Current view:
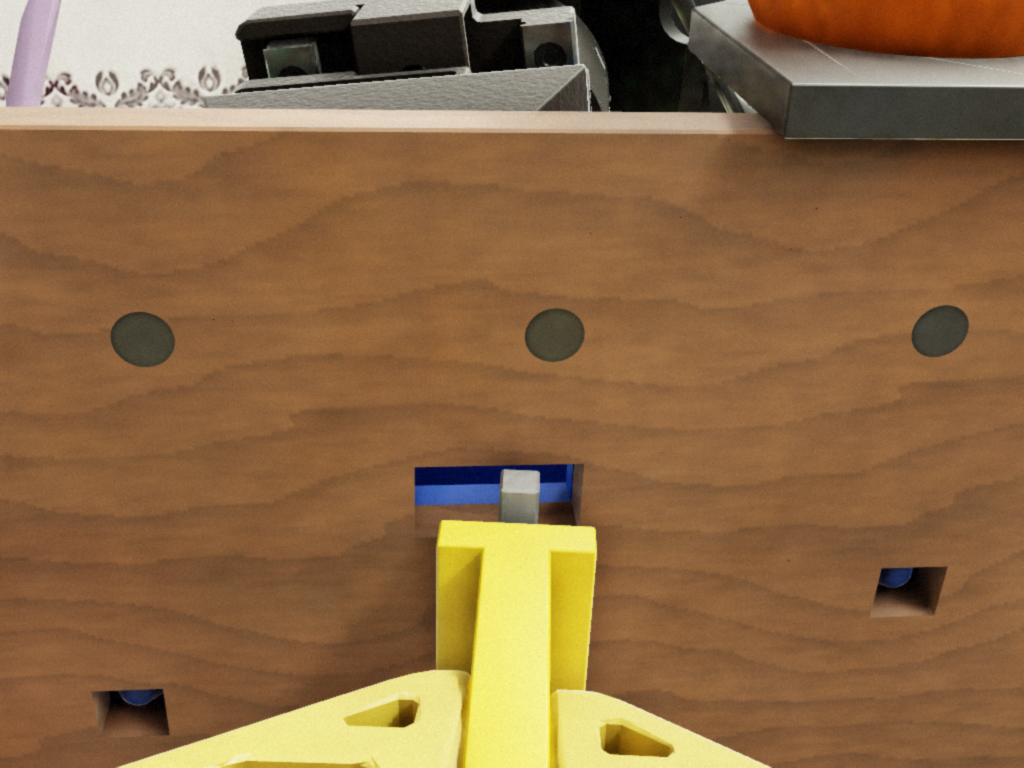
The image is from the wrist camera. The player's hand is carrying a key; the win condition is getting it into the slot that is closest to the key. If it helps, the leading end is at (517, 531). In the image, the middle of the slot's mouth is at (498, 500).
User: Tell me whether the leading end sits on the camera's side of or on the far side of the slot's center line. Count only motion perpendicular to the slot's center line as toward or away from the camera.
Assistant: Far side
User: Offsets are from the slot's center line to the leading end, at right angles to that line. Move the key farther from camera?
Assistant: No
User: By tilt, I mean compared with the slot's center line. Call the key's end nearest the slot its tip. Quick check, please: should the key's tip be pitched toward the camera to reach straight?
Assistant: Yes
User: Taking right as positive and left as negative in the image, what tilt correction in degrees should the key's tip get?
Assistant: -7°
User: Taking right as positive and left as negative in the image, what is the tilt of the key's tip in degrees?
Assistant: 7°
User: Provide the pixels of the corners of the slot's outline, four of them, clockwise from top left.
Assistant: (415, 468), (583, 464), (578, 531), (415, 536)
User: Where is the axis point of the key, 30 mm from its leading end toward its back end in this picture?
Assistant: (507, 745)
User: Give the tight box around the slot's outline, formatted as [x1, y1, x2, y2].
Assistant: [415, 464, 583, 536]
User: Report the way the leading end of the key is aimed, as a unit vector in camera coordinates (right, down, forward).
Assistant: [0.03, -0.49, 0.87]
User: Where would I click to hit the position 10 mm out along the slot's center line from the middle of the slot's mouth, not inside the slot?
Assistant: (506, 558)
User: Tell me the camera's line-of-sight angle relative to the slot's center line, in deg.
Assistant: 36 degrees
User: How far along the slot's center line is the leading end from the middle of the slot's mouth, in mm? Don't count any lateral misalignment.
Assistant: 3.6 mm
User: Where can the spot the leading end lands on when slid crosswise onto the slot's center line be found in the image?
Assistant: (501, 520)
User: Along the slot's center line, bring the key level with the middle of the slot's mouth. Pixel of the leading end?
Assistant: (514, 512)
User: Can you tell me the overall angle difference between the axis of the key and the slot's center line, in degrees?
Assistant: 7 degrees
